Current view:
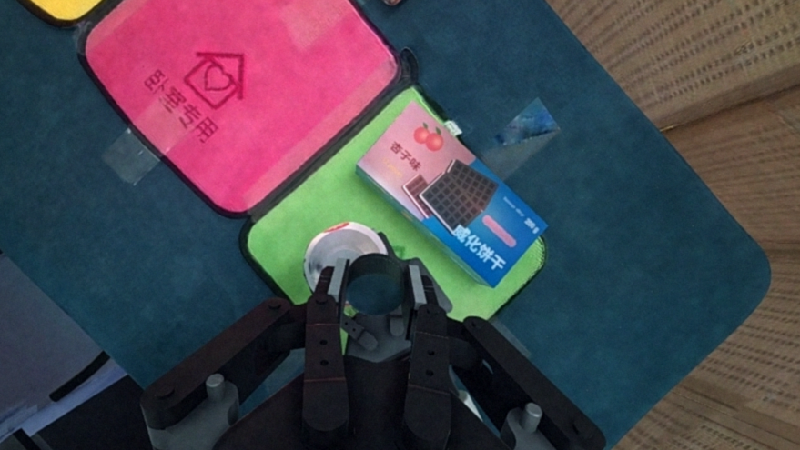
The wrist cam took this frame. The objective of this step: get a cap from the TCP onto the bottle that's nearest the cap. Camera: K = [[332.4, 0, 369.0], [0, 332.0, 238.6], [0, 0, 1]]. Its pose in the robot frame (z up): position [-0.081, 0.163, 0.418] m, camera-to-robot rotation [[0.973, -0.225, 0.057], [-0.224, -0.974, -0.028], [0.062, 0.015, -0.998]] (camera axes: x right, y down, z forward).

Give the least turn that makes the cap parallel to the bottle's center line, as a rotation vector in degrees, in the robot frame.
[-30, 13, 0]

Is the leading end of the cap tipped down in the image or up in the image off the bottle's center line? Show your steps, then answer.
Leading end at [375, 275]
10 mm back along its center line: [375, 286]
If it were straight, that would be at [377, 277]
The difference has a component of 9.7 px down in the image
At about 1.85 px/mm, that's 9.7 / 1.85 = 5.2 mm
Its tail end leans asin(5.2 / 10) = 31° that way, so its leading end points up in the image
Answer: up

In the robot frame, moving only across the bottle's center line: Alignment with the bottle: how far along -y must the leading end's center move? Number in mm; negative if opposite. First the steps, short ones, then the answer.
Move right ≈ -17.2 mm, along [0.97, -0.22, 0.00]
Move down in the image ≈ -0.7 mm, along [-0.22, -0.97, 0.00]
y: -17.2 × -0.22 + -0.7 × -0.97 = 4.5 mm
Answer: -4.5

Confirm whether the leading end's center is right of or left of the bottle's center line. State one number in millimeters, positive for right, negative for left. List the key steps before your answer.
Leading end at [375, 275], bottle at [345, 271]
Gap along the axis ≈ 14.1 mm
Pushed straight on, it lands at [373, 272]
Its miss has a component of 28.2 px right
Scale that way ≈ 1.64 px/mm
Offset = 28.2 / 1.64 = 17.2 mm
Answer: 17.2

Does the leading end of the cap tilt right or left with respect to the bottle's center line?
right

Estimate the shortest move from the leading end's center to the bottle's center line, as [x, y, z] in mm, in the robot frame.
[-16.6, 4.5, 0.0]
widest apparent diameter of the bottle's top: 44 px
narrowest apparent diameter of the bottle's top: 44 px
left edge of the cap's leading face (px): [347, 273]
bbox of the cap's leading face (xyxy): [347, 252, 403, 296]
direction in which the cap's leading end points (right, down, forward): [0.04, -0.54, 0.84]
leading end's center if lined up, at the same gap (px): [345, 274]
